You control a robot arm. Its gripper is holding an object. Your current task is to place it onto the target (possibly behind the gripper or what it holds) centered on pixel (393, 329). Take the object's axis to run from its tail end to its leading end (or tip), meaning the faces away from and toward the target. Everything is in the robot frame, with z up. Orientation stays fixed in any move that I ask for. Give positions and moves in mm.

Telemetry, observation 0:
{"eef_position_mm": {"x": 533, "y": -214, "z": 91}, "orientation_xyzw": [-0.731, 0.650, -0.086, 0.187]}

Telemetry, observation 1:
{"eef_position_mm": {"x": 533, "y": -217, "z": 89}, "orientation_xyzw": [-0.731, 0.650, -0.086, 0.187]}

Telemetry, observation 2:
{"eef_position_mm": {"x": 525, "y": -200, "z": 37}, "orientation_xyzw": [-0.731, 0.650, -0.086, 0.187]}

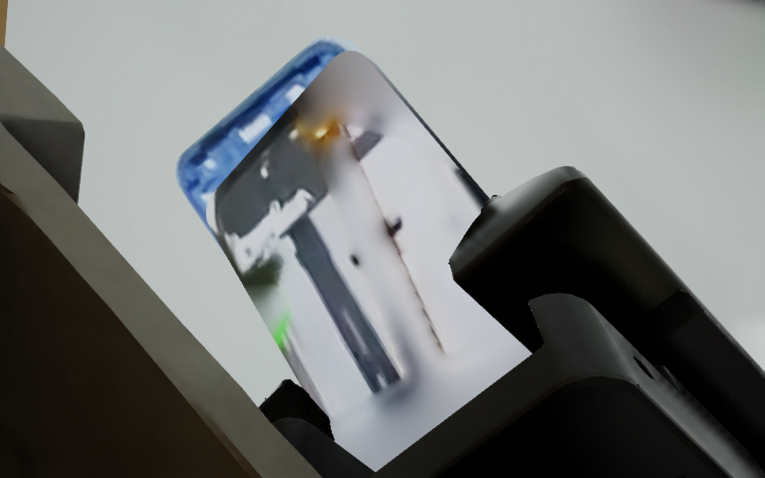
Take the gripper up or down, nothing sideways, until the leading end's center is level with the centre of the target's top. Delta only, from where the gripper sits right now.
{"x": 0, "y": 0, "z": -23}
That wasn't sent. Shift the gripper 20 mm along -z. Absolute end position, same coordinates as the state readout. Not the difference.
{"x": 525, "y": -200, "z": 17}
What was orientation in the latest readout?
[-0.731, 0.650, -0.086, 0.187]
